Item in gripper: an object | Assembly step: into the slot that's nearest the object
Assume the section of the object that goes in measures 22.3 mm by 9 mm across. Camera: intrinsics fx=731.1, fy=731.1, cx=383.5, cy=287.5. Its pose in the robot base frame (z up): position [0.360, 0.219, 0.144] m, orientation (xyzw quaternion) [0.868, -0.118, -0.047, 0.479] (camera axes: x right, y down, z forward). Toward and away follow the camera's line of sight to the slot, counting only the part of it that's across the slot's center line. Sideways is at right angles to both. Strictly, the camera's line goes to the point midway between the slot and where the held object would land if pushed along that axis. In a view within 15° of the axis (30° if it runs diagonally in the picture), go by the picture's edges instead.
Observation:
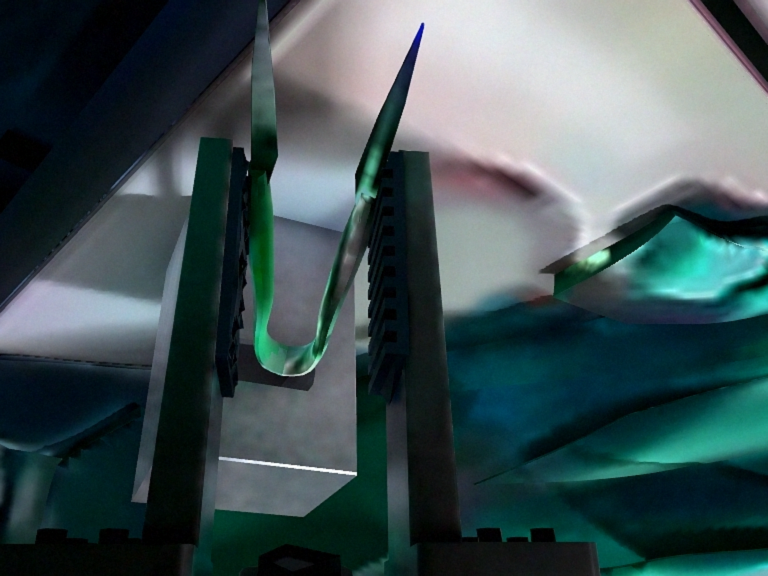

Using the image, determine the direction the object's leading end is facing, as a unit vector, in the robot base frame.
[-0.42, -0.90, 0.03]
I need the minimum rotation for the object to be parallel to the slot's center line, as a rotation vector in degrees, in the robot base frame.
[1, -1, -14]
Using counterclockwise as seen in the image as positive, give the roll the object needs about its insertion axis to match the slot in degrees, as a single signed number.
8
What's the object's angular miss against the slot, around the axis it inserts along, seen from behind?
8 degrees clockwise
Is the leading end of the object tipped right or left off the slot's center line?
right
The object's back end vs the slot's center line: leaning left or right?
left
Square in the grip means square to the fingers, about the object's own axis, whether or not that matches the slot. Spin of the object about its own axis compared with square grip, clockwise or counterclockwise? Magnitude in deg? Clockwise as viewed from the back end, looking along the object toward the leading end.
clockwise, 7 deg
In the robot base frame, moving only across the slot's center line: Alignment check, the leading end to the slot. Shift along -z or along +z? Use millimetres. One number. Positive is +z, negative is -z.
0
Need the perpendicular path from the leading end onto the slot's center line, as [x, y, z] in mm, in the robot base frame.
[-2.8, 2.3, -0.1]
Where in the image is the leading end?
[286, 363]
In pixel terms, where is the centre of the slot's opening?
[271, 364]
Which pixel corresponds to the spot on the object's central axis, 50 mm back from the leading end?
[302, 256]
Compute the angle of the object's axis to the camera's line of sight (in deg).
28 deg
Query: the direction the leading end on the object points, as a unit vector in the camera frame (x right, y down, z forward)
[-0.18, 0.56, 0.81]
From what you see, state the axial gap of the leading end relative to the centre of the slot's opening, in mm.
2 mm
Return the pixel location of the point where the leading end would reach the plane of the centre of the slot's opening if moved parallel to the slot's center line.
[283, 366]
